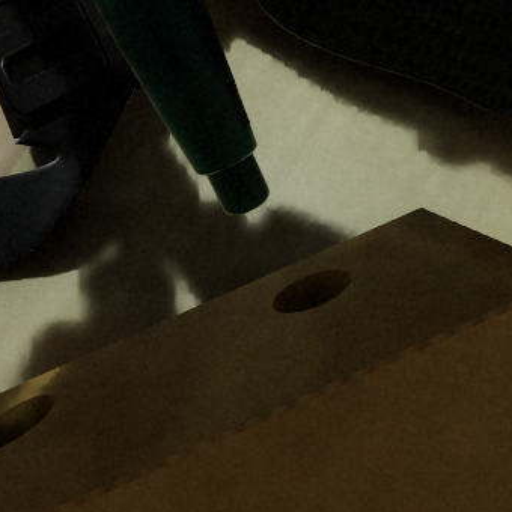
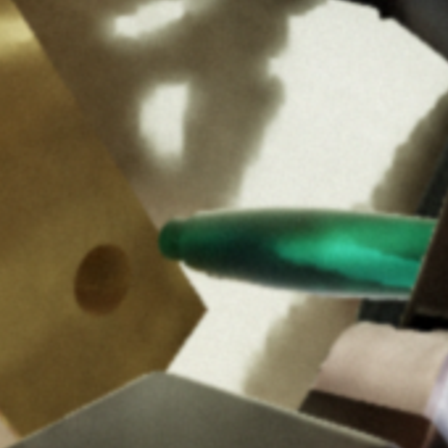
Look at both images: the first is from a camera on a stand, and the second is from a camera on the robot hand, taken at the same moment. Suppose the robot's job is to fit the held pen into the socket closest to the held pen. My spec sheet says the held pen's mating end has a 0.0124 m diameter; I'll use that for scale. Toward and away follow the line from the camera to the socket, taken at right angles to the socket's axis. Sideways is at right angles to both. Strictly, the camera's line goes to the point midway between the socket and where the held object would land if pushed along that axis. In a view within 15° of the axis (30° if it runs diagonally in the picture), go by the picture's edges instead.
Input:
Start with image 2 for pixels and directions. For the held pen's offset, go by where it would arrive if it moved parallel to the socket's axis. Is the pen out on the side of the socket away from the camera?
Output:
Yes
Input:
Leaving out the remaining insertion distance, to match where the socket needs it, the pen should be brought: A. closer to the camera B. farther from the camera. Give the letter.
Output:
A
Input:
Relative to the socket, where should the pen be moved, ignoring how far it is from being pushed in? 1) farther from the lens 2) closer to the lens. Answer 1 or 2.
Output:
2
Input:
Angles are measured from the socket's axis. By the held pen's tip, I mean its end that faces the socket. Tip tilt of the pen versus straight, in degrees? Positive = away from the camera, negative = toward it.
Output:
+3°
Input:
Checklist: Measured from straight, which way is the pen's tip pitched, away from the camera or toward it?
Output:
The tip is pitched 3° away from the camera.
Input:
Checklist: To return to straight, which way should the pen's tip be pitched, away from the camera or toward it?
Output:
The tip should be pitched 3° toward the camera.
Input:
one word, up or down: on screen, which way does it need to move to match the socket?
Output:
down
